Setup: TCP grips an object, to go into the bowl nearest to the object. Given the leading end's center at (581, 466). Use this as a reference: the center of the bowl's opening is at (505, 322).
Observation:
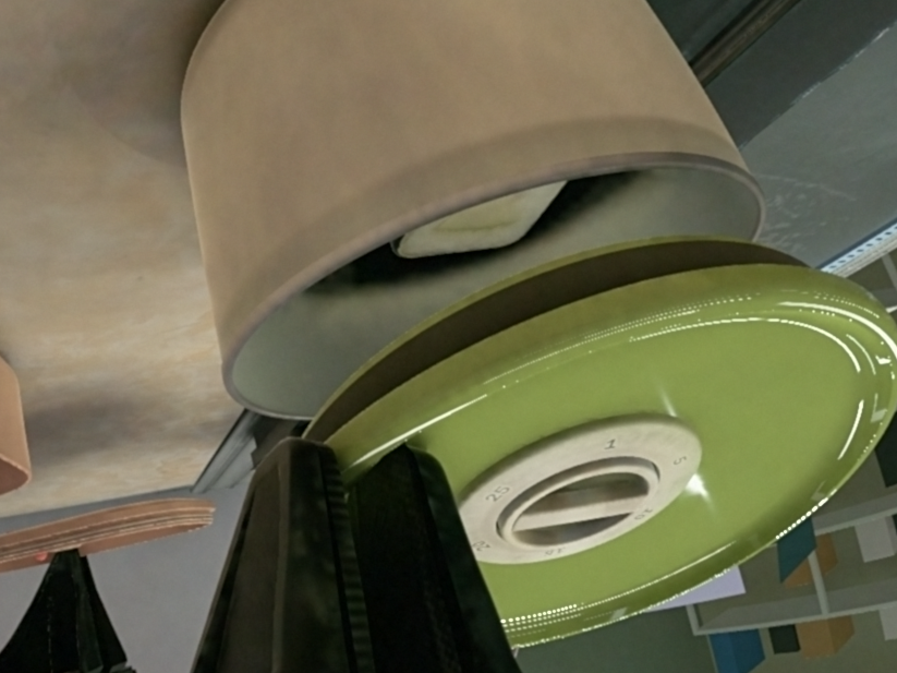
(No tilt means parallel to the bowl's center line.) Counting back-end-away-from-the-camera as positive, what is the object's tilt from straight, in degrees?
-25 degrees
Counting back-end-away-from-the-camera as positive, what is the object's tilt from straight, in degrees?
-25 degrees
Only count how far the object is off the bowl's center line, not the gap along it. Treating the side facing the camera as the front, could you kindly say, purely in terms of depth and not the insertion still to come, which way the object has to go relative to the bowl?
Toward the back
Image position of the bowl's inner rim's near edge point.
(454, 211)
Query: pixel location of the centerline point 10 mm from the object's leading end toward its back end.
(599, 513)
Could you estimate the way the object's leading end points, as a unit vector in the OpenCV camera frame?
[-0.15, -0.75, 0.64]
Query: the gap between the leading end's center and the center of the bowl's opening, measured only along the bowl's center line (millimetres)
32.6 mm
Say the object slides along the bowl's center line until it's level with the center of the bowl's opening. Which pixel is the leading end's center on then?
(524, 303)
